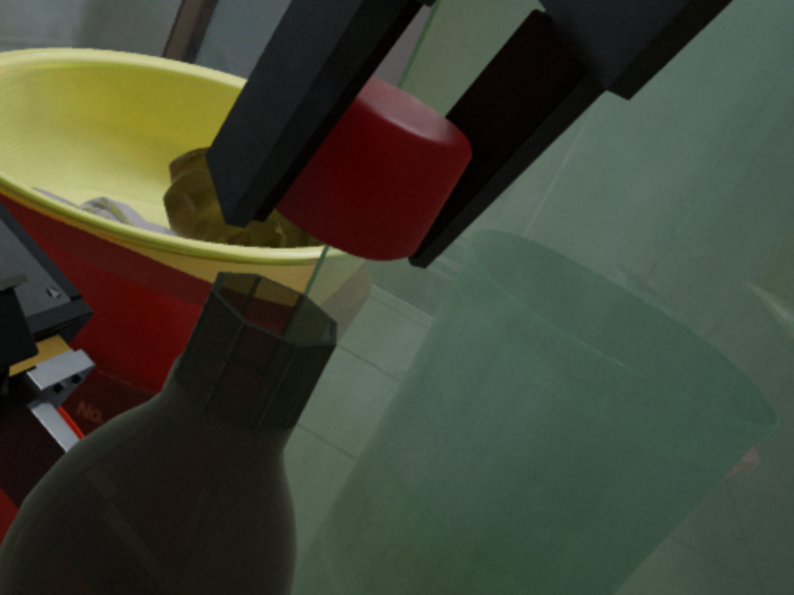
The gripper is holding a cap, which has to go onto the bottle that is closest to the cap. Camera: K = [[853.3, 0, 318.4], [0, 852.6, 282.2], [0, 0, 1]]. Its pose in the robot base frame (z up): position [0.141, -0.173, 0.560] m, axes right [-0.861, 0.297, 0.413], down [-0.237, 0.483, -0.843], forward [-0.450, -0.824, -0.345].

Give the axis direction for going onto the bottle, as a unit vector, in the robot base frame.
[0.00, 0.00, -1.00]

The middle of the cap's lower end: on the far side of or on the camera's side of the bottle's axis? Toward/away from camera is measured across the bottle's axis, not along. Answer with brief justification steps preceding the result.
Lower end at [332, 216], bottle at [277, 307]
Gap along the axis ≈ 19.5 mm
Pushed straight on, it lands at [288, 308]
Its miss has a component of 4.0 px away from the camera
Scale that way ≈ 2.12 px/mm
Offset = 4.0 / 2.12 = 1.9 mm
Answer: Far side

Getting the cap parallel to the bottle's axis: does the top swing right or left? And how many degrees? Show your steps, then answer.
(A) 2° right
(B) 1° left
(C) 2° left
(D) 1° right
Lower end at [332, 216]
20 mm back along its center line: [386, 115]
If it were straight, that would be at [382, 112]
The difference has a component of 5.0 px right
At about 5.97 px/mm, that's 5.0 / 5.97 = 0.8 mm
Its top leans asin(0.8 / 20) = 2° that way, so its lower end points left
Answer: C

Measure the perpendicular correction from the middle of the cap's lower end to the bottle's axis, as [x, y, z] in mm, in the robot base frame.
[2.6, 0.8, 0.0]

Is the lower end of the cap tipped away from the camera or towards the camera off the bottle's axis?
Away

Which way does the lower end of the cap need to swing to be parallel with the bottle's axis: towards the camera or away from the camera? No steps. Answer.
Towards

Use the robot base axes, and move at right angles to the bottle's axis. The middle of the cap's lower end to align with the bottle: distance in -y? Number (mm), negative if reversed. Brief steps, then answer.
Move right ≈ -1.9 mm, along [-0.89, 0.46, 0.00]
Move away from the camera ≈ -1.9 mm, along [-0.46, -0.89, 0.00]
y: -1.9 × 0.46 + -1.9 × -0.89 = 0.8 mm
Answer: -0.8

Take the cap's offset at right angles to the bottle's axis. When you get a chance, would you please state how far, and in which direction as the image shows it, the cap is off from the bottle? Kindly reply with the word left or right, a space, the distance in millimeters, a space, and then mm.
right 1.9 mm

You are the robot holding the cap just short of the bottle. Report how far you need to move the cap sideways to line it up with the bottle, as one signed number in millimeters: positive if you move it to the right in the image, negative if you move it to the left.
-1.9 mm

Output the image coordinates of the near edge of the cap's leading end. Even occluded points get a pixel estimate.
[319, 244]

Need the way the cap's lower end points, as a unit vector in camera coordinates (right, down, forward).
[-0.44, 0.80, 0.40]
